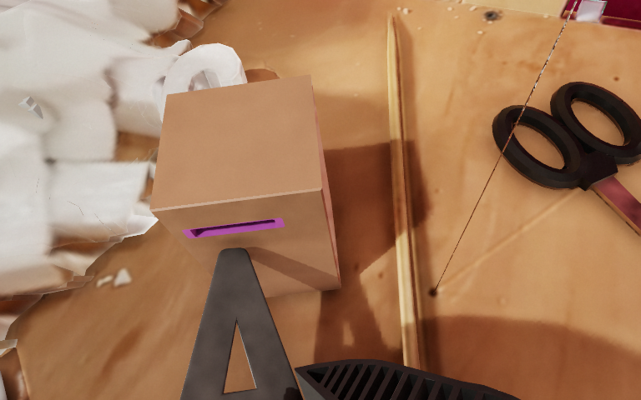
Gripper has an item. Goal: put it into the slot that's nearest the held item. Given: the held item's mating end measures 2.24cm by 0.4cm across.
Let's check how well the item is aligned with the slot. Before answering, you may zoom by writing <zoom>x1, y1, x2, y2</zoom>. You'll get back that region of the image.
<zoom>60, 100, 360, 400</zoom>
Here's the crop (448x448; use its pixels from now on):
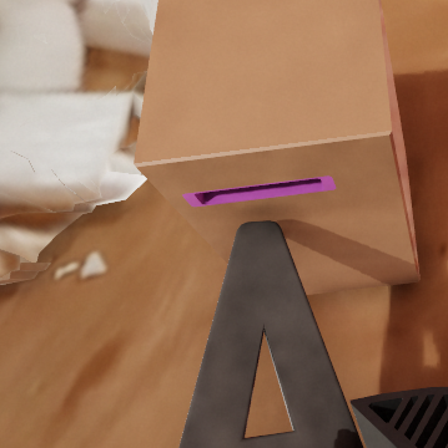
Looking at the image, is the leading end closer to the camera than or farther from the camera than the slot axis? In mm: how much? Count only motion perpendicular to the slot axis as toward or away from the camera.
9.1 mm farther
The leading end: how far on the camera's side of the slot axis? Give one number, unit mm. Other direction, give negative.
-9.1
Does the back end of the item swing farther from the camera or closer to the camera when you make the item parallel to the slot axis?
closer
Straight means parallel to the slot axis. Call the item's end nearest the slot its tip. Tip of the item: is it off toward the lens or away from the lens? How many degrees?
Toward the lens, 3°
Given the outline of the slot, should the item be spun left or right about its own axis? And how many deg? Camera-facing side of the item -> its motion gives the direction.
16° left
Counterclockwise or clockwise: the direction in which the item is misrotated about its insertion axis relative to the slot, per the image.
clockwise
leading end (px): [258, 224]
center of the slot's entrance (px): [260, 191]
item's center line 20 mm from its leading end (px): [263, 329]
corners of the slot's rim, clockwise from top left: [193, 193], [320, 178], [325, 189], [202, 205]
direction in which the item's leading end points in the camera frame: [-0.14, -0.88, 0.45]
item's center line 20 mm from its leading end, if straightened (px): [255, 328]
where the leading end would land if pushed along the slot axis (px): [259, 213]
